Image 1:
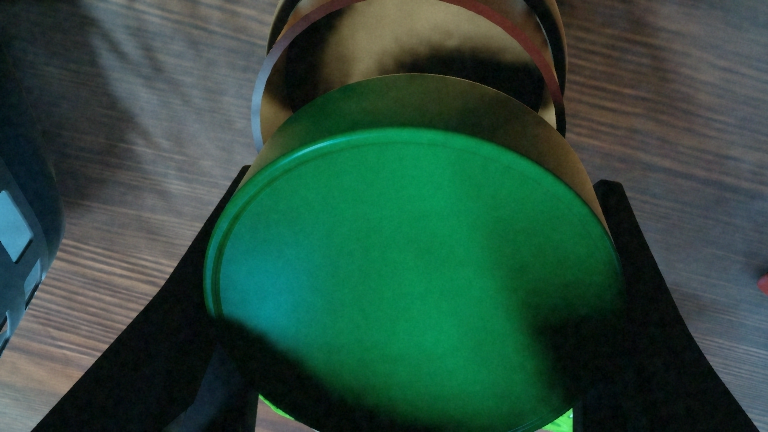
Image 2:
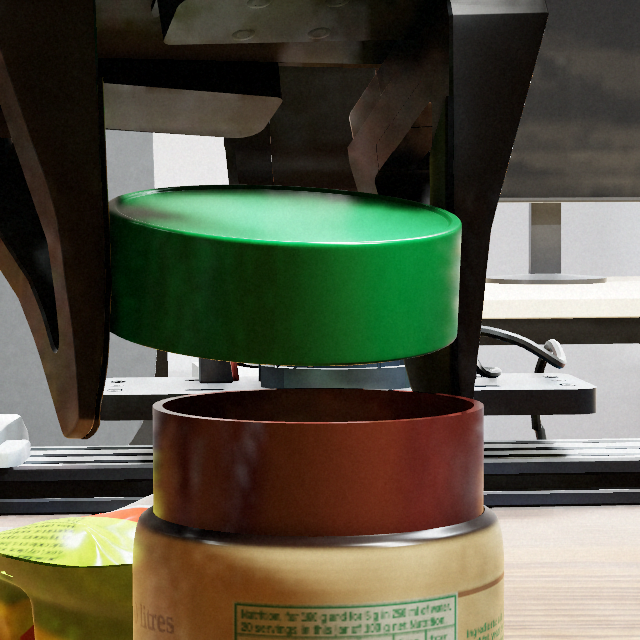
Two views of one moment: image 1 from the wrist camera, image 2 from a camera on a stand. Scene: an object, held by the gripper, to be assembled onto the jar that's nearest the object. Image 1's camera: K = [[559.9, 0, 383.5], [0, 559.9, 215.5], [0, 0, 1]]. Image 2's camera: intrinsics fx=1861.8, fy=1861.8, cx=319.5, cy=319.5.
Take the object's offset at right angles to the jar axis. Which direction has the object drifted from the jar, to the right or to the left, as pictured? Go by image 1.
It has drifted to the right.

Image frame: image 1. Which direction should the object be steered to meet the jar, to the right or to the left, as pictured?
It should be steered to the left.

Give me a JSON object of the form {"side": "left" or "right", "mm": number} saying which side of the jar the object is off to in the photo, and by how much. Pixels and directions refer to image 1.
{"side": "right", "mm": 4.2}

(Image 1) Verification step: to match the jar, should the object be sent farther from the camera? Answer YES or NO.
NO

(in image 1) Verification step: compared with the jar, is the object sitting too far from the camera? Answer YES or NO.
YES

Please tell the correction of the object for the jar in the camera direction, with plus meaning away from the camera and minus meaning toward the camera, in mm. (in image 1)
-13.2 mm

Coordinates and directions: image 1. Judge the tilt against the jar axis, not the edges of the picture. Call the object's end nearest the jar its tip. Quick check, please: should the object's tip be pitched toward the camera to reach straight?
Yes

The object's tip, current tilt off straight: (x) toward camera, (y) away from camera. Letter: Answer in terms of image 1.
y
